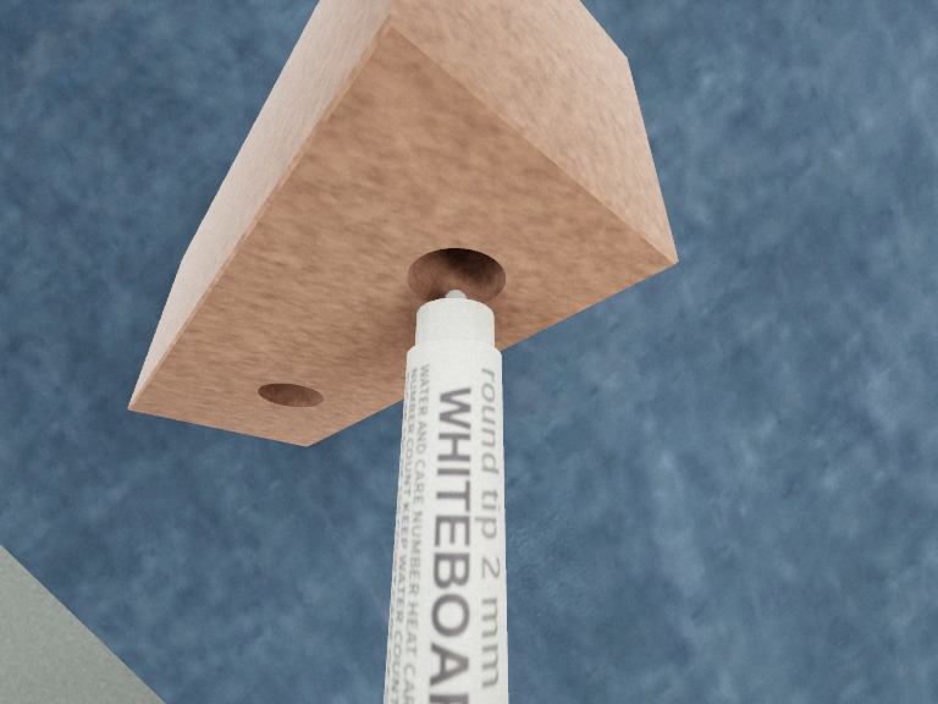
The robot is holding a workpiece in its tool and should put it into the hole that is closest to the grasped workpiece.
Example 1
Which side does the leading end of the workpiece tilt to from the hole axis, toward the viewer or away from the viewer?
Toward

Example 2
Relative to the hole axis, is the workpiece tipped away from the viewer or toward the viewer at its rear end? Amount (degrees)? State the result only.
Away, 5°

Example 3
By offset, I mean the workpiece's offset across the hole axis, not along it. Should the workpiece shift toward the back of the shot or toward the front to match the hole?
Toward the front

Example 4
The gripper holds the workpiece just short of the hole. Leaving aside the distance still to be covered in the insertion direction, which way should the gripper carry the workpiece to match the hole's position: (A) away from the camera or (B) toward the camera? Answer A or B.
B

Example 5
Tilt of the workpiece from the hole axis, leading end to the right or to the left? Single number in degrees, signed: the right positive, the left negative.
0

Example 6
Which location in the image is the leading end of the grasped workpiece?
(455, 291)

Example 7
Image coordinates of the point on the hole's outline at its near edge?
(457, 247)

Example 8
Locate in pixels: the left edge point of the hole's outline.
(407, 279)

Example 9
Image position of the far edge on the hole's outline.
(456, 307)

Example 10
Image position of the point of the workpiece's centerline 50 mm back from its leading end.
(448, 603)

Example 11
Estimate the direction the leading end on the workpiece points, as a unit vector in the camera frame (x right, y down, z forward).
[0.01, -0.92, 0.39]

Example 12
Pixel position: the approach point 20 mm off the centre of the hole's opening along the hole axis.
(454, 385)

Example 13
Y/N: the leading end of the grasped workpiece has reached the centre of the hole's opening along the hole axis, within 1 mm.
Yes

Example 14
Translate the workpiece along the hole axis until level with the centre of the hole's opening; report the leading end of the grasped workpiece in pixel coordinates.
(456, 290)

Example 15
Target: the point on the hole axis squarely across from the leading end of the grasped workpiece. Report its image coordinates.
(456, 281)

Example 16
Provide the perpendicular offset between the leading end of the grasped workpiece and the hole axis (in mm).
2.9 mm
